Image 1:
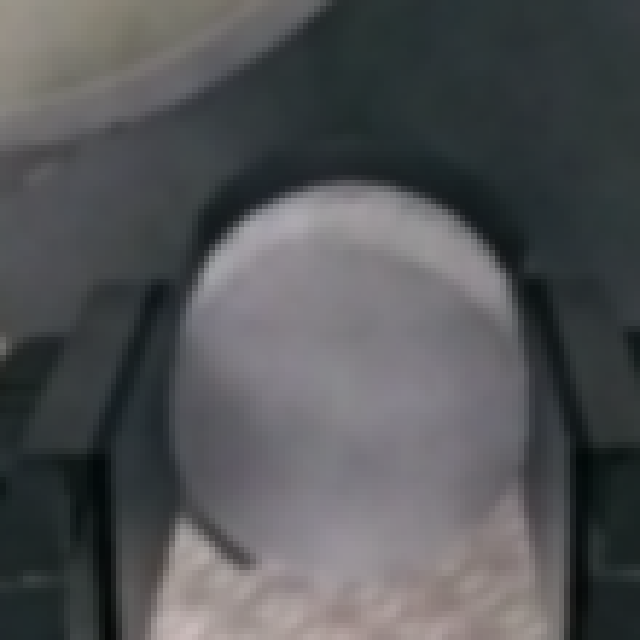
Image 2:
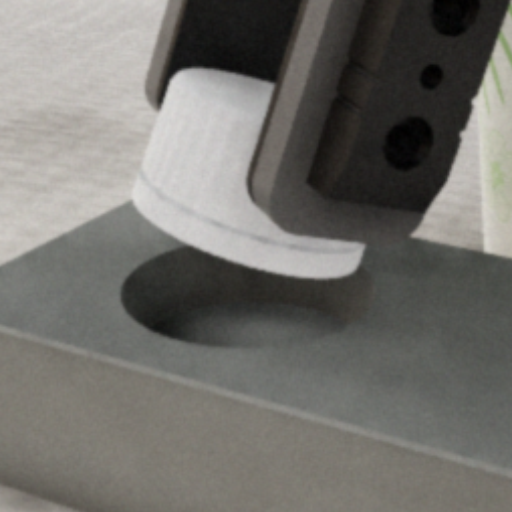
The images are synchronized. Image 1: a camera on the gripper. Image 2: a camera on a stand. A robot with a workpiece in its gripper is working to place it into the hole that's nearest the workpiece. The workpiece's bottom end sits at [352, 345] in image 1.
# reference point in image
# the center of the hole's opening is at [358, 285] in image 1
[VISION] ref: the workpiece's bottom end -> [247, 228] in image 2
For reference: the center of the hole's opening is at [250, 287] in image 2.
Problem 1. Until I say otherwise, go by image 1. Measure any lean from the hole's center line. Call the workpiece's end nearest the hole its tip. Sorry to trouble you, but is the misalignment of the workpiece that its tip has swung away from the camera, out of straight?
Yes

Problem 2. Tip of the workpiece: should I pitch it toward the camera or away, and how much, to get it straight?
Toward, 19°
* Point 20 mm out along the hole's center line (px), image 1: [347, 421]
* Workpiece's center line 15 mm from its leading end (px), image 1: [348, 407]
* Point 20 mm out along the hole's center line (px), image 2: [250, 150]
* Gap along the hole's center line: 9 mm
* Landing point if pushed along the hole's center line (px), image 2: [246, 287]
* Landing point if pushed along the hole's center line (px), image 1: [356, 288]
